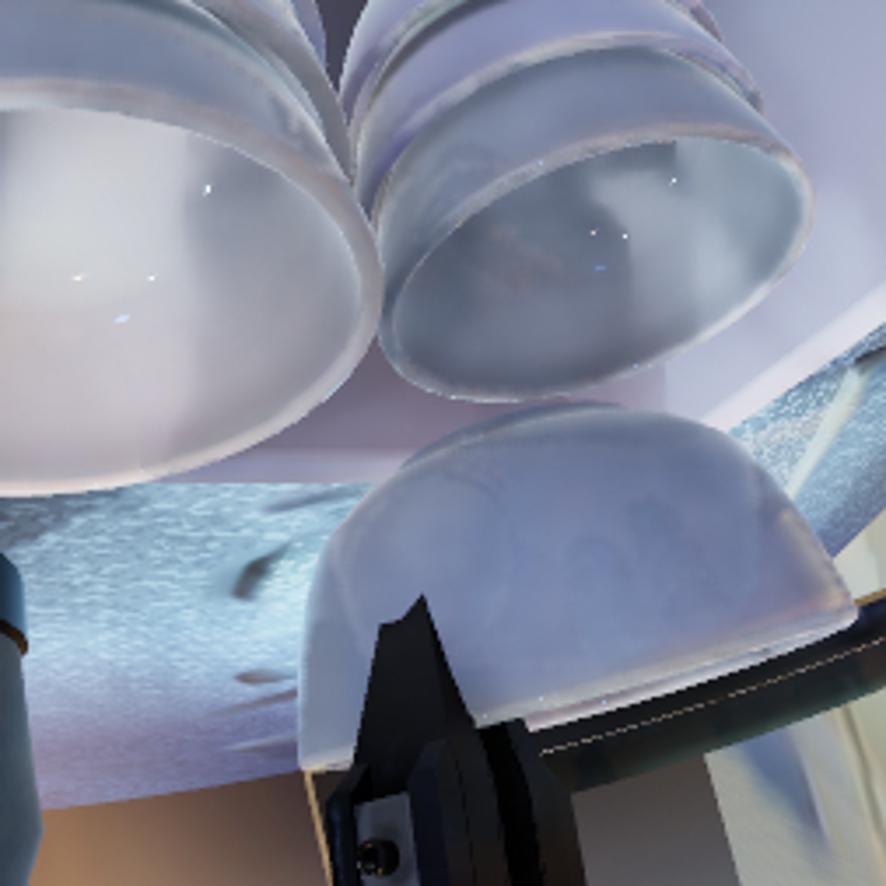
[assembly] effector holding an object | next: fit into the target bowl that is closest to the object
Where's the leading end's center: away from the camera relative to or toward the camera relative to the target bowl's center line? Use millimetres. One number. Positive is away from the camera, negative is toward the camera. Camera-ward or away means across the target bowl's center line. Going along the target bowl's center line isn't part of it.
-12
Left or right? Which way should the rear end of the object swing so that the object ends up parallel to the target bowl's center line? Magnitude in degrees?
right, 1°
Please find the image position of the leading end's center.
(516, 459)
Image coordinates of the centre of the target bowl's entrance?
(607, 290)
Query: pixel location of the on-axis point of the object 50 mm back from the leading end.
(578, 687)
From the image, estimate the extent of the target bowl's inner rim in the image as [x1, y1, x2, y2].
[394, 140, 804, 395]
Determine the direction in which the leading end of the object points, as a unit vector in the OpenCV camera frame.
[-0.22, -0.88, 0.42]
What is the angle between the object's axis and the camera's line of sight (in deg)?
71°
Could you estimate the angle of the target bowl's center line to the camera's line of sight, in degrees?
61°
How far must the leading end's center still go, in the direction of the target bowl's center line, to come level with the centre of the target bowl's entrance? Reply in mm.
38 mm
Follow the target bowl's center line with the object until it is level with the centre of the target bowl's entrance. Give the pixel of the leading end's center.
(472, 311)
